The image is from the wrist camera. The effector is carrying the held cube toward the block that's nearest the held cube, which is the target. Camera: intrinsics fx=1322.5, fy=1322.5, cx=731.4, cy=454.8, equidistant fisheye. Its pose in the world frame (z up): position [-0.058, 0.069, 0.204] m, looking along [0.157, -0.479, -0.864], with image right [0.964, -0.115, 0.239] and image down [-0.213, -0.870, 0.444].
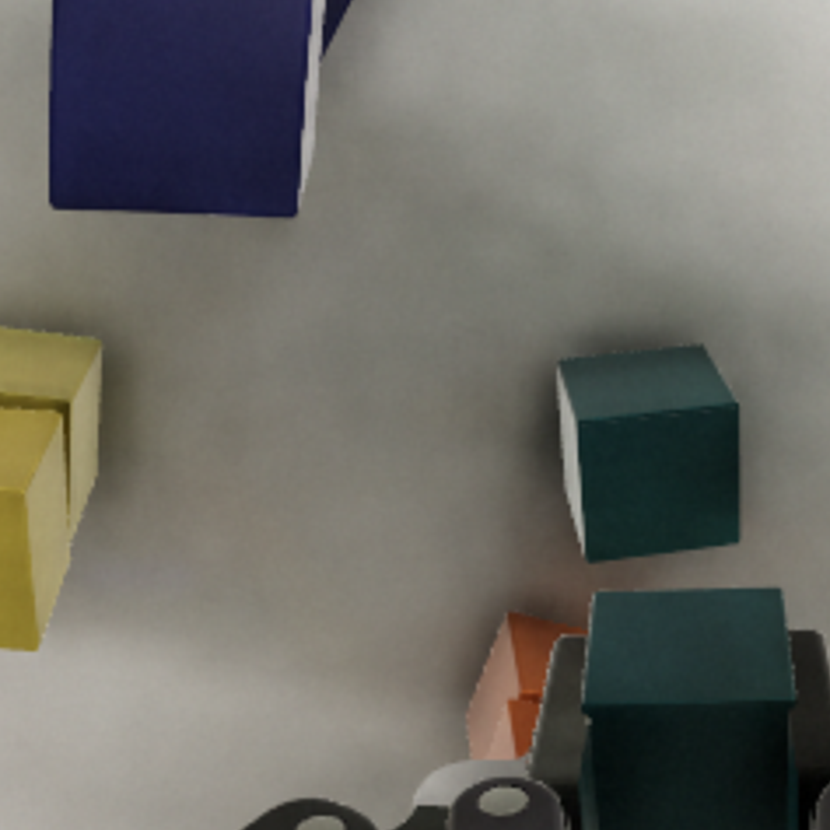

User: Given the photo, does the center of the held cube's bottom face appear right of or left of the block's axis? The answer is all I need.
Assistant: Left

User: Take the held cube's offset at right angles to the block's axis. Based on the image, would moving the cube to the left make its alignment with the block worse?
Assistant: Yes

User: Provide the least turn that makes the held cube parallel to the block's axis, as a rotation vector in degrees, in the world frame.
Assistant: [2, 12, 0]

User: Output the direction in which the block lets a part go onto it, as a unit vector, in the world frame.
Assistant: [0.00, 0.00, -1.00]

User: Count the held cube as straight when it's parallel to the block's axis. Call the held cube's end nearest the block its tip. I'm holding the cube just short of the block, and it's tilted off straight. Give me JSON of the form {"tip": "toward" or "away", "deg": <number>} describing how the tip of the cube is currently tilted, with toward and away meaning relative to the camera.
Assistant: {"tip": "away", "deg": 4.1}

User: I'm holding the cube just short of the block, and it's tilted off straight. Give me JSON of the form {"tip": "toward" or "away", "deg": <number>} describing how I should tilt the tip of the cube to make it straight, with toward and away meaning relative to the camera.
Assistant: {"tip": "toward", "deg": 4.1}

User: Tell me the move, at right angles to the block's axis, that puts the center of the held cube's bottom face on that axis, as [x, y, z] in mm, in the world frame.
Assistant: [4.2, 9.0, 0.0]

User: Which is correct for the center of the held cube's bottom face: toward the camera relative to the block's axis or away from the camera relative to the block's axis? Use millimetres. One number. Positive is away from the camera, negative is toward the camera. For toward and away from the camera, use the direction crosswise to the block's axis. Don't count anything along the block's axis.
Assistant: 8

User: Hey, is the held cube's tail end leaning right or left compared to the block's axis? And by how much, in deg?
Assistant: Left, 11.3°

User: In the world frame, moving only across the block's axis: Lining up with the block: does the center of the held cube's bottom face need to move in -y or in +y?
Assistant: +y
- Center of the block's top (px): (662, 486)
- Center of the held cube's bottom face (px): (690, 664)
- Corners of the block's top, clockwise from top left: (574, 421), (741, 402), (742, 546), (585, 567)
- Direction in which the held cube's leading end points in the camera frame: [-0.03, -0.45, 0.89]
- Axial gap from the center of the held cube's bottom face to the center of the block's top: 34 mm
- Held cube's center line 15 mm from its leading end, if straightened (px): (715, 731)
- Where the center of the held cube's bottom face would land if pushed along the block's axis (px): (644, 540)
